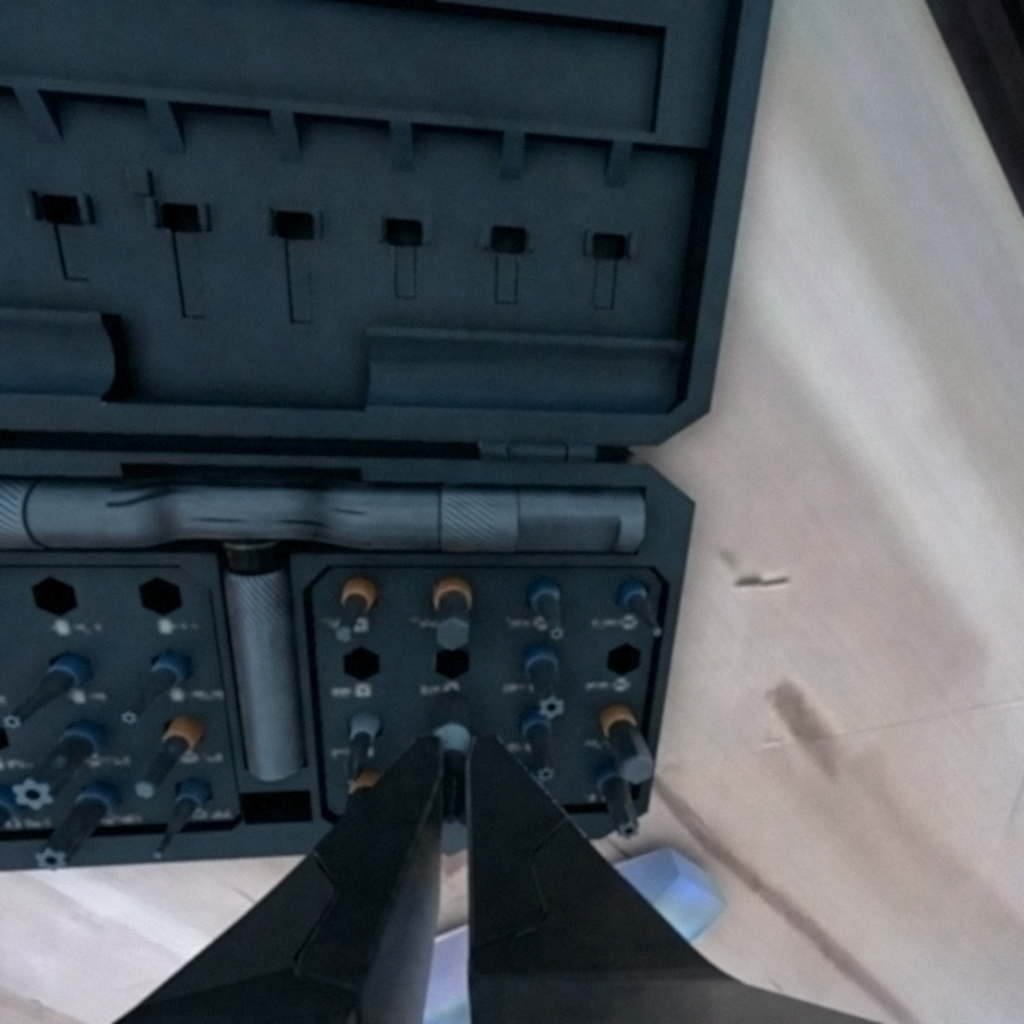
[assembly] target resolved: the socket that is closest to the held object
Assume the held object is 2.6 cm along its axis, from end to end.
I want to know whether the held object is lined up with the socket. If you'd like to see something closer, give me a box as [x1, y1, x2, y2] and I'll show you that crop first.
[310, 580, 590, 860]
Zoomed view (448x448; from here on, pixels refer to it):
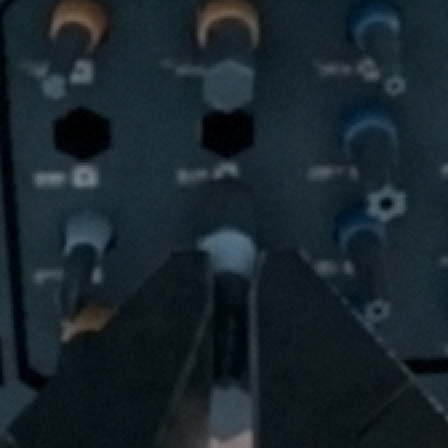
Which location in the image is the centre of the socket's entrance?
(227, 131)
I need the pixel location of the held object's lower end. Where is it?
(227, 195)
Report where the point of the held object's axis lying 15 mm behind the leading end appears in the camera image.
(226, 292)
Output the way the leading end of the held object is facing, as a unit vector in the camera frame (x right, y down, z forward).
[-0.10, -0.32, 0.94]
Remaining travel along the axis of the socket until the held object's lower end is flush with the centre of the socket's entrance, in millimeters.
9 mm
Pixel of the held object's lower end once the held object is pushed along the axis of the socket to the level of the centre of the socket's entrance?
(228, 152)
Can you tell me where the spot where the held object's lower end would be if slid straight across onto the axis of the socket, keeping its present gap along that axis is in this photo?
(227, 173)
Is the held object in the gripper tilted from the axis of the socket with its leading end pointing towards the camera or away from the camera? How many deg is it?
1° towards
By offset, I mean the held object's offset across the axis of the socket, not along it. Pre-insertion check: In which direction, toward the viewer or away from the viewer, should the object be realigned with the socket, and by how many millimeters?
Toward the viewer, 3 mm
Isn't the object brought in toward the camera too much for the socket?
No
